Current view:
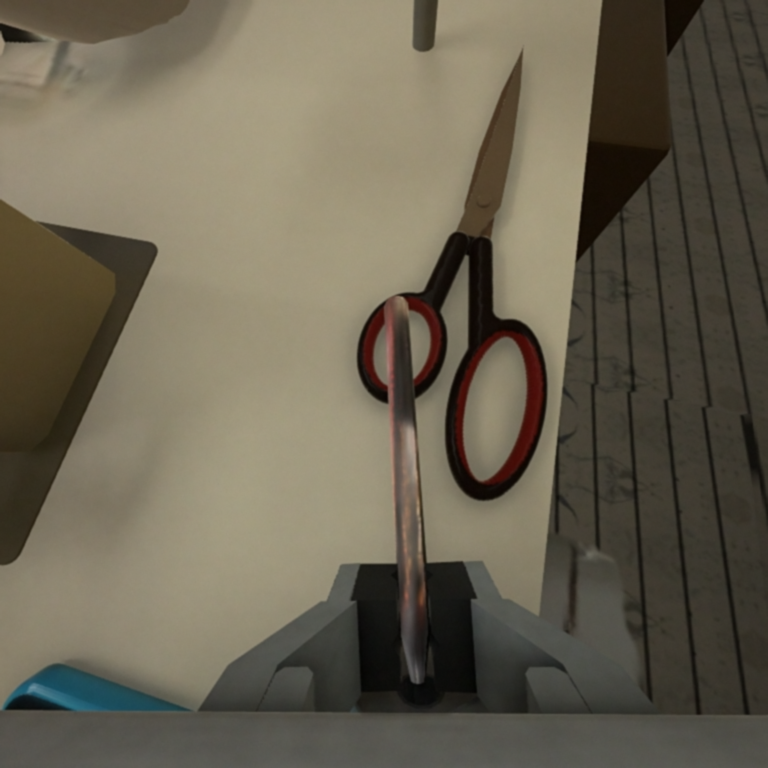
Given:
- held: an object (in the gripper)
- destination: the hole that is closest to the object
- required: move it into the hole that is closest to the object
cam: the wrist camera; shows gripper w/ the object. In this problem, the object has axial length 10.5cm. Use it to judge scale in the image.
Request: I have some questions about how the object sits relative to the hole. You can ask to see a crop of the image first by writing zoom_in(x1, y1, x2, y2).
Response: zoom_in(320, 550, 530, 760)
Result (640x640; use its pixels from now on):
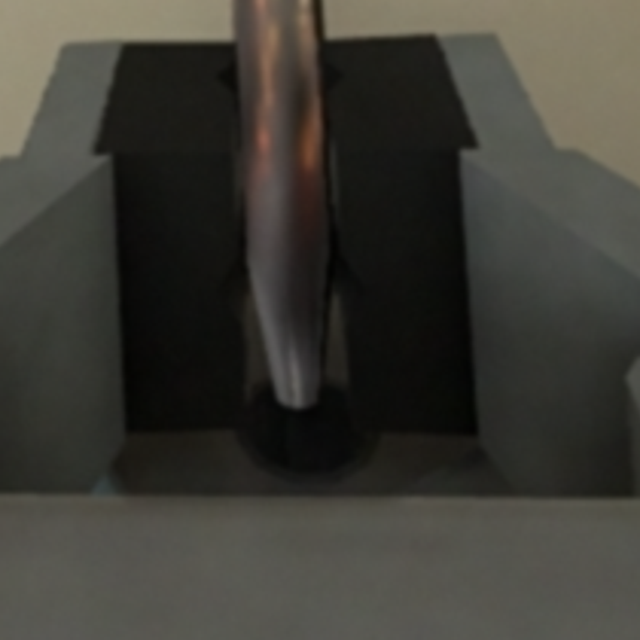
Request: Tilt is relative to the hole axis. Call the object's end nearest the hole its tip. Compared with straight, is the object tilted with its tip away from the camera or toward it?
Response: It's tilted with its tip toward the camera.
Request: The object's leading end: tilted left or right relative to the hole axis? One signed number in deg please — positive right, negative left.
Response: 0.1
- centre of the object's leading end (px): (299, 395)
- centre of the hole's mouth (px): (305, 423)
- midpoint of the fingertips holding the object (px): (282, 114)
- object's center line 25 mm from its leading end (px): (276, 19)
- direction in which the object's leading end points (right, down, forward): [0.04, 0.93, -0.36]
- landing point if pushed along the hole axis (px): (300, 419)
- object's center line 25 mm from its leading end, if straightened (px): (277, 29)
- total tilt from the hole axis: 7.2 degrees
